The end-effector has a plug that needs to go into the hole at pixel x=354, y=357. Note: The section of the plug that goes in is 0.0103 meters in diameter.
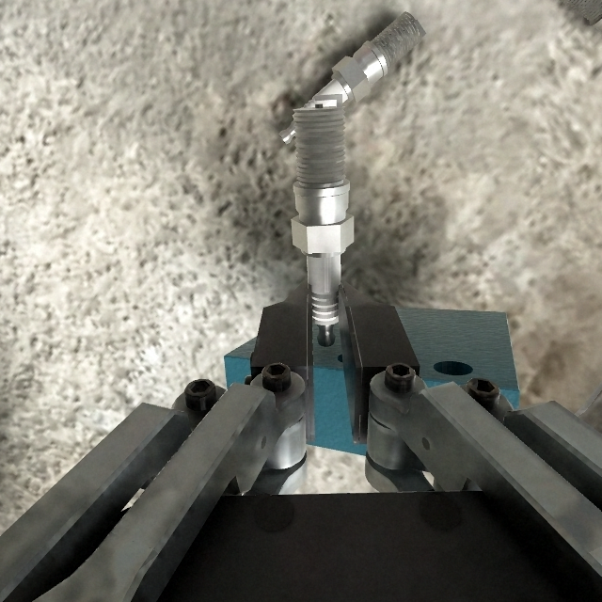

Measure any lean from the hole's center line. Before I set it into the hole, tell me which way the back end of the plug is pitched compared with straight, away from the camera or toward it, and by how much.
Toward the camera by 15°
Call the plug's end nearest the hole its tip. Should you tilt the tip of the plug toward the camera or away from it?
toward
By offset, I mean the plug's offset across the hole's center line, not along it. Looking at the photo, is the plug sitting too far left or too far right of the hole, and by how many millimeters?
Too far left, 9.1 mm
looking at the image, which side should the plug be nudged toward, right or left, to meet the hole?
right
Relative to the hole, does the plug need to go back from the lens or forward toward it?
Forward toward the lens, 7.3 mm.
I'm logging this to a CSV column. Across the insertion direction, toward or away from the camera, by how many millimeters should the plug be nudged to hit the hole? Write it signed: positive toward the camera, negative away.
7.3
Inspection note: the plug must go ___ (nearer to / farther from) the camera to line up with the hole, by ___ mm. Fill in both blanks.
Nearer to, 7.3 mm
